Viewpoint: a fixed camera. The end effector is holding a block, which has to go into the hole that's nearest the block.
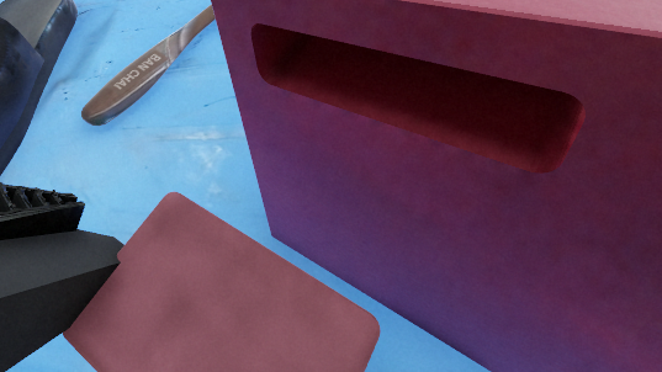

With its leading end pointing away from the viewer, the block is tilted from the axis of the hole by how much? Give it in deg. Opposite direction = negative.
-2
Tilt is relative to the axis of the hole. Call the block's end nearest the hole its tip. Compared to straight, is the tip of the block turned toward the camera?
Yes
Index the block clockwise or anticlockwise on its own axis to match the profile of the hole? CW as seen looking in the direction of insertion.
Anticlockwise
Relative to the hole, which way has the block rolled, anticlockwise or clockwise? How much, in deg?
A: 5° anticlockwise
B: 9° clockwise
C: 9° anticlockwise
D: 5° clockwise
B
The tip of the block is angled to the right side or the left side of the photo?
It is angled to the left side.
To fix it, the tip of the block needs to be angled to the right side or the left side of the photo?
It needs to be angled to the right side.
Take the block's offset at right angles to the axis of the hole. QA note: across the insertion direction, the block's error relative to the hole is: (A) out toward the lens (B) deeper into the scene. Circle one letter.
B
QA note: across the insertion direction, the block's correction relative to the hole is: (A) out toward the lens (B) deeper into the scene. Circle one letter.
A
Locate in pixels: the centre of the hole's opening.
(376, 87)
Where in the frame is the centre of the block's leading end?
(264, 251)
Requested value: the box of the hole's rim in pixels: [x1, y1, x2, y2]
[248, 20, 595, 179]
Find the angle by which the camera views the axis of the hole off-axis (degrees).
46
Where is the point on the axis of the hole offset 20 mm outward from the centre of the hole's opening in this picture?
(321, 158)
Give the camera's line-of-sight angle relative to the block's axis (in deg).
74
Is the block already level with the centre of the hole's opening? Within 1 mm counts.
No
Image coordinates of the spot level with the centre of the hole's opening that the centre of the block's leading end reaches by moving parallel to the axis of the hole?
(329, 163)
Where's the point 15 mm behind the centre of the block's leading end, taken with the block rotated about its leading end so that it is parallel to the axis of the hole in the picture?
(221, 307)
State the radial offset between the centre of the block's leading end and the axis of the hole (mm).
32
